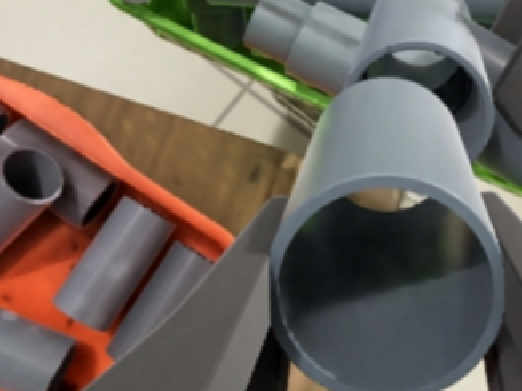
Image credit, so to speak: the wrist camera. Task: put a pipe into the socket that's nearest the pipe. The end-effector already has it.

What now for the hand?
Tilt the pipe's tail end 3° left and 6° away from the camera, pivoting on its leading end. Move the pipe 6 mm right and 1 mm away from the camera. Then push it straight in.
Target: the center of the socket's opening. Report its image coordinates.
[416, 114]
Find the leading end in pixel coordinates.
[386, 149]
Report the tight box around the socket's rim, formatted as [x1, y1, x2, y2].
[349, 49, 483, 175]
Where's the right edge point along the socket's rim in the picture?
[483, 121]
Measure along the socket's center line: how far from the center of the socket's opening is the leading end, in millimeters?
25 mm
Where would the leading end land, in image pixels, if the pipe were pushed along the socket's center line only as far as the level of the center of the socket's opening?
[392, 106]
